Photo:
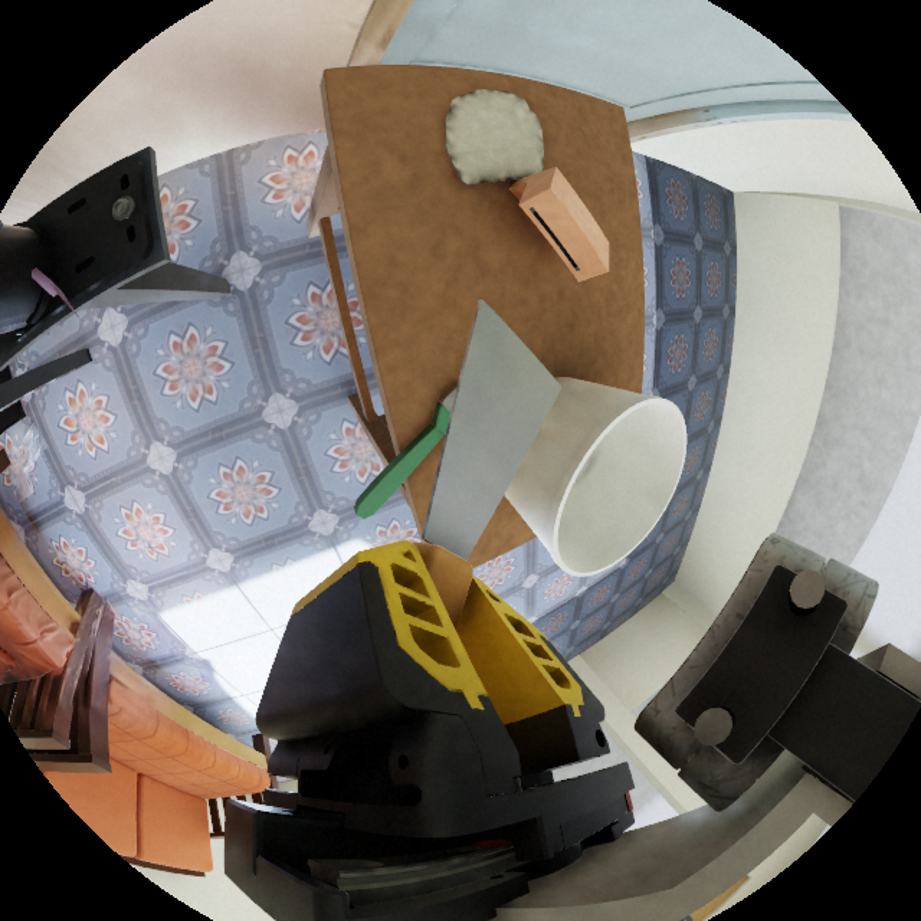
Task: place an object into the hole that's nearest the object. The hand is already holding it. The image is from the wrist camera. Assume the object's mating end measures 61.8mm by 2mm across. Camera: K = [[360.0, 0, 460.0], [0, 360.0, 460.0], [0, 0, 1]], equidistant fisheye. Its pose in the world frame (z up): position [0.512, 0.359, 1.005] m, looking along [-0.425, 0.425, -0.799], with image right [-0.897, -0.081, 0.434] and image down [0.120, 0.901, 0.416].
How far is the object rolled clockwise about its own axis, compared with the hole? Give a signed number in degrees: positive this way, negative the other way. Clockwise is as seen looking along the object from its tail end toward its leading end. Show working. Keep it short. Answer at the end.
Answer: Across its leading end, its midline runs from (480, 298) to (560, 386)
Matched to the hole, that would run from (484, 296) to (556, 387)
So it's rolled about 4° anticlockwise
=> -4

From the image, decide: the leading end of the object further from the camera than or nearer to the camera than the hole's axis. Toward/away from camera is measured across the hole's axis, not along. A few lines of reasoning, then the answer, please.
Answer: Leading end at (524, 345), hole at (556, 240)
Gap along the axis ≈ 158.8 mm
Pushed straight in, it lands at (558, 200)
Its miss has a component of 38.9 px nearer to the camera
Scale that way ≈ 1.02 px/mm
Offset = 38.9 / 1.02 = 38.1 mm
=> Nearer

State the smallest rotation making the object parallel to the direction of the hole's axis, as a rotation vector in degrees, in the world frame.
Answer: [-2, -3, 5]

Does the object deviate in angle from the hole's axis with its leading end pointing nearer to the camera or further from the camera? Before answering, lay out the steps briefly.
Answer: If it were straight, the object would be seen about 49° from end-on
It's seen about 45° from end-on
Its tail end leans 49 - 45 = 4° nearer to the camera, so its leading end points further from the camera
=> Further

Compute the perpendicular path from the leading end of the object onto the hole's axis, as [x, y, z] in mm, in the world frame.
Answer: [-17.1, 28.0, -19.7]

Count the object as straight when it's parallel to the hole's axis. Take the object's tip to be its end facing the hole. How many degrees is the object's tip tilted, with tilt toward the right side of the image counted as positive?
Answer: 4°

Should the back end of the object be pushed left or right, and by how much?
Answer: Right, 4°

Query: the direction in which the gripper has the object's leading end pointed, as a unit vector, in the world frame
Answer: [-0.59, -0.62, -0.52]

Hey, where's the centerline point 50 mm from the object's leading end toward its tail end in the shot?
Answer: (491, 431)

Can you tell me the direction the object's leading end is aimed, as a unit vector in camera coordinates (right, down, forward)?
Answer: [0.35, -0.85, 0.40]

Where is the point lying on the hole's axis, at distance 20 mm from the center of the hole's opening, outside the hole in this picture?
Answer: (553, 252)
